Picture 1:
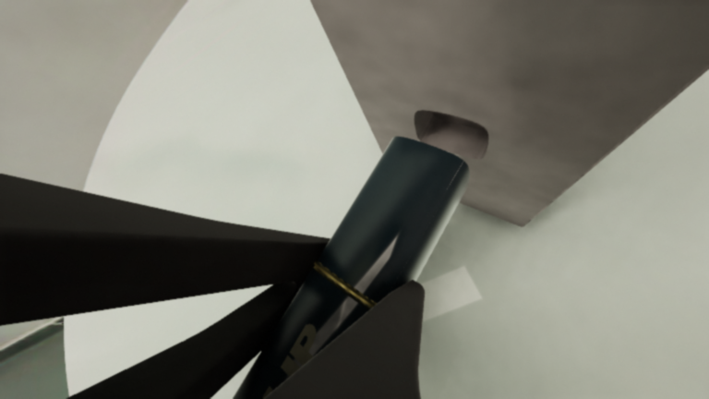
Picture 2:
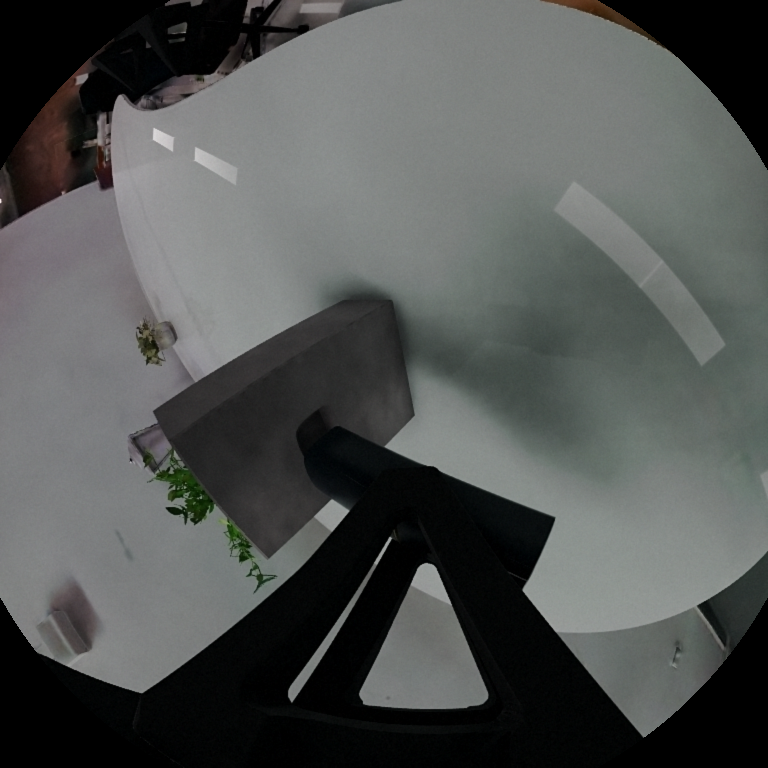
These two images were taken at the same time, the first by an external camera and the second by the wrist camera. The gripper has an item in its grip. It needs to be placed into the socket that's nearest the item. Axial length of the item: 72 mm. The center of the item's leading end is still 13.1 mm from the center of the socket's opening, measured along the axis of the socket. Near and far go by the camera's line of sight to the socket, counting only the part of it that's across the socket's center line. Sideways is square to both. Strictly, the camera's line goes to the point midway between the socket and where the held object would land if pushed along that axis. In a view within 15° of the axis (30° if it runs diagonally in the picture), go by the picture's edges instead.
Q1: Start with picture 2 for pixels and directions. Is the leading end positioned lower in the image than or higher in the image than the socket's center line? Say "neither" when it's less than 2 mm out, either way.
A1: lower
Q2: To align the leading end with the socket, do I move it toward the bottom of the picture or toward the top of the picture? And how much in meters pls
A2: up, 0.006 m
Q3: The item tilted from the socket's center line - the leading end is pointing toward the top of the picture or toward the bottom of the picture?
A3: up
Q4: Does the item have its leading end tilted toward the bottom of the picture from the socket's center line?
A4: no
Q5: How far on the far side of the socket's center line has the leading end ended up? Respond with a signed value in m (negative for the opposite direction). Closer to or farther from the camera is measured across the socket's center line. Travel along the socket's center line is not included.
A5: -0.004
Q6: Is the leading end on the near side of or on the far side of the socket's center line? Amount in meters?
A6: near side, 0.004 m
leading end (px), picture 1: [429, 162]
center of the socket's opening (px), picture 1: [448, 135]
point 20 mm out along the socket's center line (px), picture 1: [418, 193]
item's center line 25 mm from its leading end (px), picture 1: [381, 244]
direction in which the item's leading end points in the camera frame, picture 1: [0.52, -0.84, 0.14]
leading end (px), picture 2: [328, 460]
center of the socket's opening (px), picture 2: [320, 437]
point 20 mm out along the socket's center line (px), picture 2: [357, 454]
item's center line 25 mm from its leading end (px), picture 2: [384, 491]
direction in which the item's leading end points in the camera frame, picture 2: [-0.76, -0.23, 0.61]
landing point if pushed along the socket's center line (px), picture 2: [306, 447]
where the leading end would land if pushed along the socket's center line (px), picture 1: [451, 120]
